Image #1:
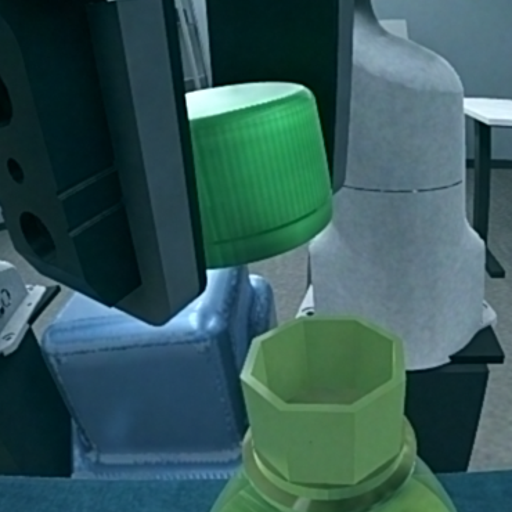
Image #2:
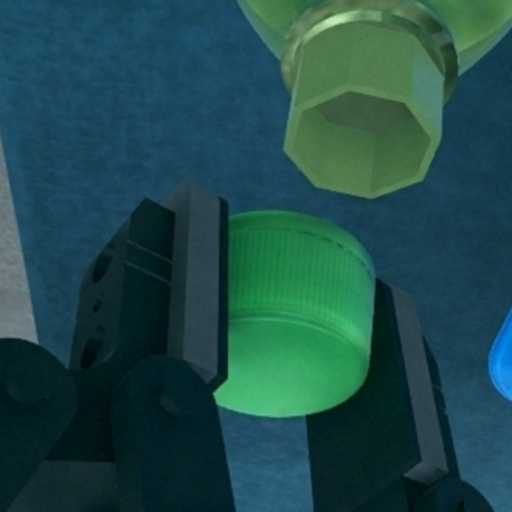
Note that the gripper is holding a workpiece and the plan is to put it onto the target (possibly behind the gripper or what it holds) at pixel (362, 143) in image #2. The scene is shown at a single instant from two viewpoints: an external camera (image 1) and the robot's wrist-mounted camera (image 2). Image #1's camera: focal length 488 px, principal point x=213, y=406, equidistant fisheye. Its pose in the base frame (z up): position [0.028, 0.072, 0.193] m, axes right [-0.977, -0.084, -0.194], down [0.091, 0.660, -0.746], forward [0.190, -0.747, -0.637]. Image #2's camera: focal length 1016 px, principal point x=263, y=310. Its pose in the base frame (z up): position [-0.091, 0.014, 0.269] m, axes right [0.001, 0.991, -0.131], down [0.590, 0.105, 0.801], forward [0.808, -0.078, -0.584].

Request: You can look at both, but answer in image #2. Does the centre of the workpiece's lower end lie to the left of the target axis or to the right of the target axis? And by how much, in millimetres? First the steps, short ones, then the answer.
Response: Leading end at x=277, y=273, target at x=362, y=143
Gap along the axis ≈ 18.7 mm
Pushed straight on, it lands at x=291, y=187
Its miss has a component of 64.9 px to the left
Scale that way ≈ 6.1 px/mm
Offset = 64.9 / 6.1 = 10.6 mm
Final answer: Left, 10.6 mm
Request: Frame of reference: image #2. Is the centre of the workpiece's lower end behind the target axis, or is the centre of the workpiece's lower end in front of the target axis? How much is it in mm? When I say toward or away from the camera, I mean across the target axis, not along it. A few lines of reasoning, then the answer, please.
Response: Image #2: leading end at x=277, y=273, target at x=362, y=143
Image #1: leading end at x=229, y=221, target at x=325, y=358
Let g be the gap along the axis, d the offset away from image #2's camera, and s the offset to the right in image #2
s ≈ -10.6 mm
In image #2 it looks 21.4 mm out along the axis: 0.7 g + 0.71 d + 0.03 s = 21.4
In image #1 it looks -12.3 mm across the axis (right is positive): -1.0 d + 0.01 s = -12.3
Solving: g = 18.7 mm, d = 12.2 mm
Final answer: Behind, 12.2 mm
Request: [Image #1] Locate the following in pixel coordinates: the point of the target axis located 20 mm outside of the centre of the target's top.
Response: x=314, y=229
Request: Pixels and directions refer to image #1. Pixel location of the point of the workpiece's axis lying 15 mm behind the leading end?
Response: x=207, y=124
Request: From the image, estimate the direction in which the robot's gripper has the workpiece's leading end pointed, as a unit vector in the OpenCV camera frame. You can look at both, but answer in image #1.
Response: [0.20, 0.70, 0.68]
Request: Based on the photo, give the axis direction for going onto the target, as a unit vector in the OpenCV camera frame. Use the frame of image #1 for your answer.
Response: [0.19, 0.75, 0.64]
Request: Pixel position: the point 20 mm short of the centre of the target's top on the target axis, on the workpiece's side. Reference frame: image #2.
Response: x=352, y=239
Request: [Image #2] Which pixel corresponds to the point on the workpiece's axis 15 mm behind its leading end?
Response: x=271, y=352
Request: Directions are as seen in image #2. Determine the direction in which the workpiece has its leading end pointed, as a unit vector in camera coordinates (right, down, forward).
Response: [0.07, -0.81, 0.58]
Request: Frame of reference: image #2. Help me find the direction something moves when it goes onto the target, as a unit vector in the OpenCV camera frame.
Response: [0.13, -0.80, 0.58]
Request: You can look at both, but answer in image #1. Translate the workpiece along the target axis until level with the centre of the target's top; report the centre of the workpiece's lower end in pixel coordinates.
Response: x=249, y=326
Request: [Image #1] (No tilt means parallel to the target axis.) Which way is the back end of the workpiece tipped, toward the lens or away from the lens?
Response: Toward the lens
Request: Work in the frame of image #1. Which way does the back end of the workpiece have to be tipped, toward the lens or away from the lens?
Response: Away from the lens
